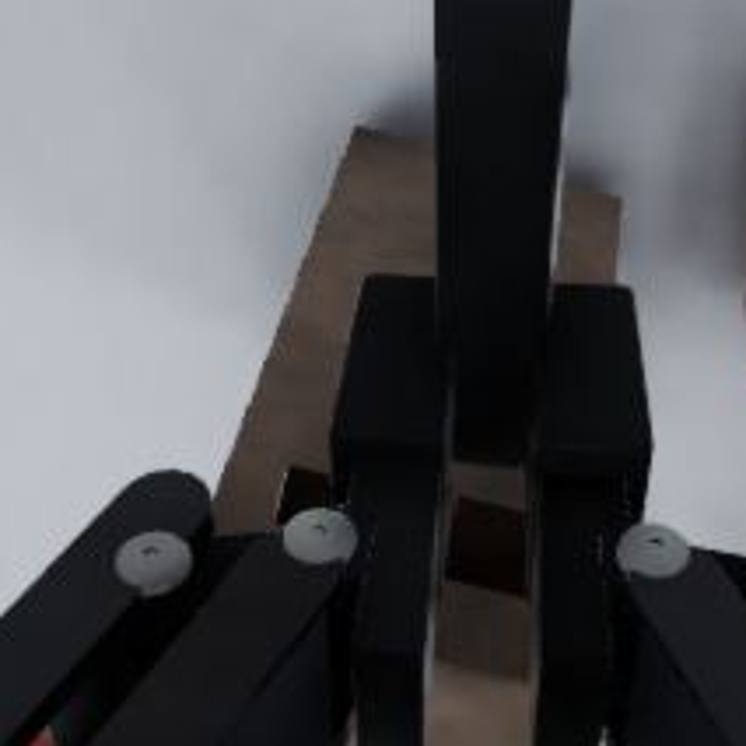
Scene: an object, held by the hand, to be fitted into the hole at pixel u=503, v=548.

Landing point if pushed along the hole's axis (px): (440, 584)
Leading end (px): (490, 439)
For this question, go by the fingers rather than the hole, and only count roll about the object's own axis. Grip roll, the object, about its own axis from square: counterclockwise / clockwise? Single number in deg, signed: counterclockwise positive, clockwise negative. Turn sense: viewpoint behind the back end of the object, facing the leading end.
-4.9
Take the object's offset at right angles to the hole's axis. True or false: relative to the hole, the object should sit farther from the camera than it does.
True
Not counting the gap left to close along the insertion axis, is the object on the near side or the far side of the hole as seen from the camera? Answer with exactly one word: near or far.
near
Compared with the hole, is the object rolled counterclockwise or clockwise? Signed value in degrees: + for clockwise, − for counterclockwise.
-1.2
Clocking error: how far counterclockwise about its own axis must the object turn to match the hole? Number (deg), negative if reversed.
-1.2
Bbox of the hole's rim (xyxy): [442, 494, 560, 605]
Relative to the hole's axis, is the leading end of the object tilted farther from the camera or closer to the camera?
Farther
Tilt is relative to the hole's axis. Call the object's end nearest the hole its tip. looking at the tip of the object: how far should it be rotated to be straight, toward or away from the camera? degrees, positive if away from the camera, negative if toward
-10.8°
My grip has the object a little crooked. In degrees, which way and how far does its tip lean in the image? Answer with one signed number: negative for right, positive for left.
-9.5°
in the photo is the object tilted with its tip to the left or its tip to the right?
right
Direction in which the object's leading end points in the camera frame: [-0.05, 0.69, 0.72]
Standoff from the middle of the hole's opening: 0.019 m
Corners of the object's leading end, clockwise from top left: (457, 404), (533, 412), (525, 476), (446, 467)
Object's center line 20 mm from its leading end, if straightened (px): (553, 256)
